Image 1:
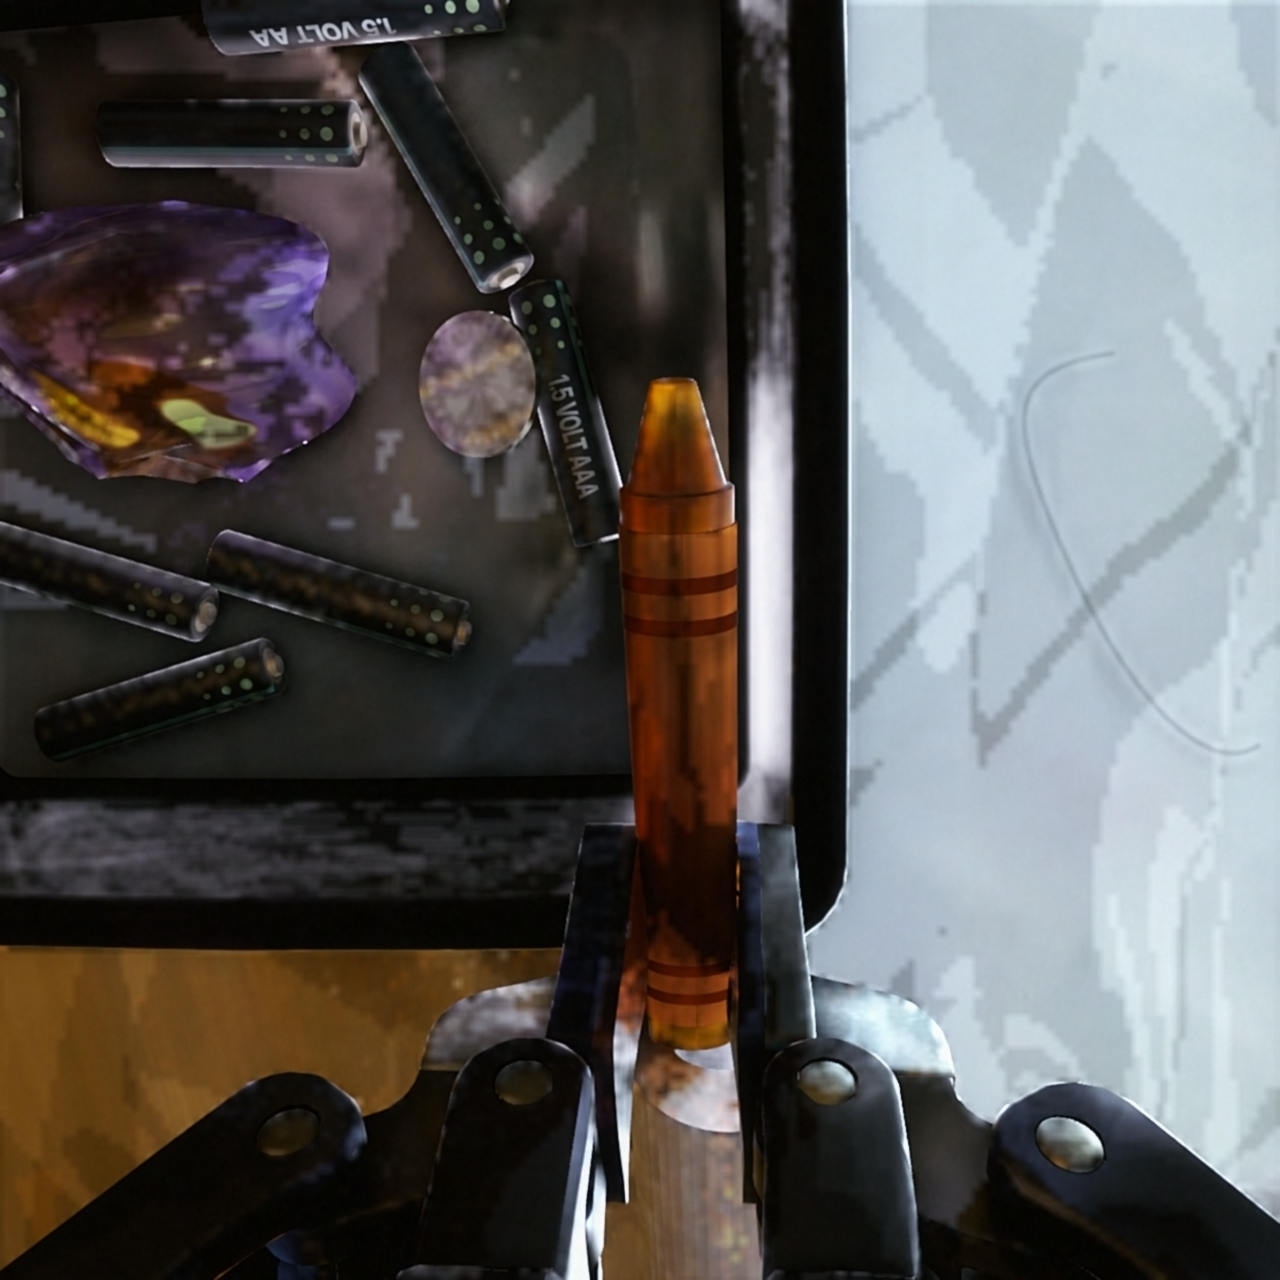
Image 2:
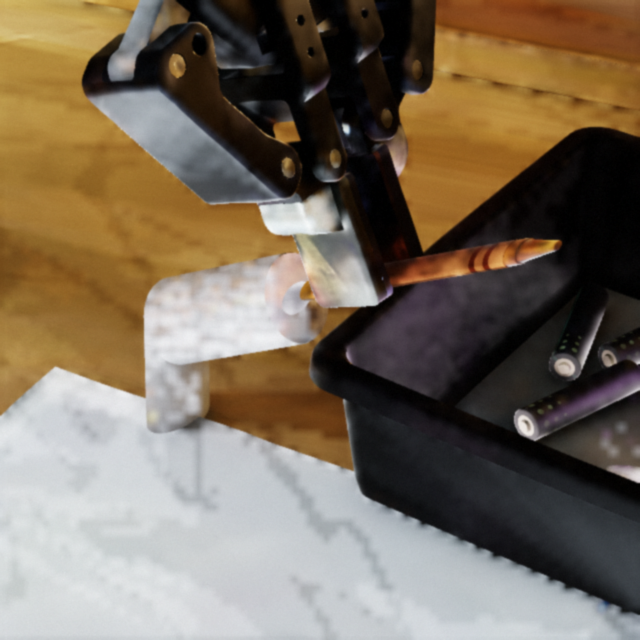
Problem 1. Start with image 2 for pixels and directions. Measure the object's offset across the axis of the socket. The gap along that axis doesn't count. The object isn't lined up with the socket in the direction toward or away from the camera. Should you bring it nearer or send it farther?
Nearer

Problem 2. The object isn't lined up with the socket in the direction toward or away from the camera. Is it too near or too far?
Too far

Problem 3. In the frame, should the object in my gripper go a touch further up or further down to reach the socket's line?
down
